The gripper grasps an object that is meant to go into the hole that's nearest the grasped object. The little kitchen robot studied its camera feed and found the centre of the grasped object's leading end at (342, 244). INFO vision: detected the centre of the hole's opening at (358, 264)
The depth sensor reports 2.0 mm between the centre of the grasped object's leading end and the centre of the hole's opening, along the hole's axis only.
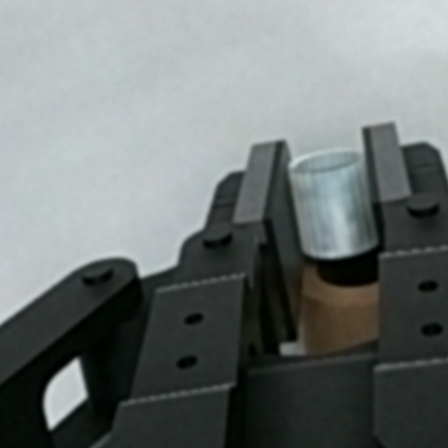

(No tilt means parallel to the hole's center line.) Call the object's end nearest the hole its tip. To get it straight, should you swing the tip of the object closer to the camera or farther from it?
farther
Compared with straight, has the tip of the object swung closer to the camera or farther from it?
closer
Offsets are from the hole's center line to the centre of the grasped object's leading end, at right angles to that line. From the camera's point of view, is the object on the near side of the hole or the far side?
The far side.
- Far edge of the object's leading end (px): (340, 231)
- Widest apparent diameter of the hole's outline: 87 px
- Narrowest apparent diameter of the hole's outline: 43 px
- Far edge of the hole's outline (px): (354, 243)
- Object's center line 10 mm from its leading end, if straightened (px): (333, 195)
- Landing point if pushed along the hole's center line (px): (344, 253)
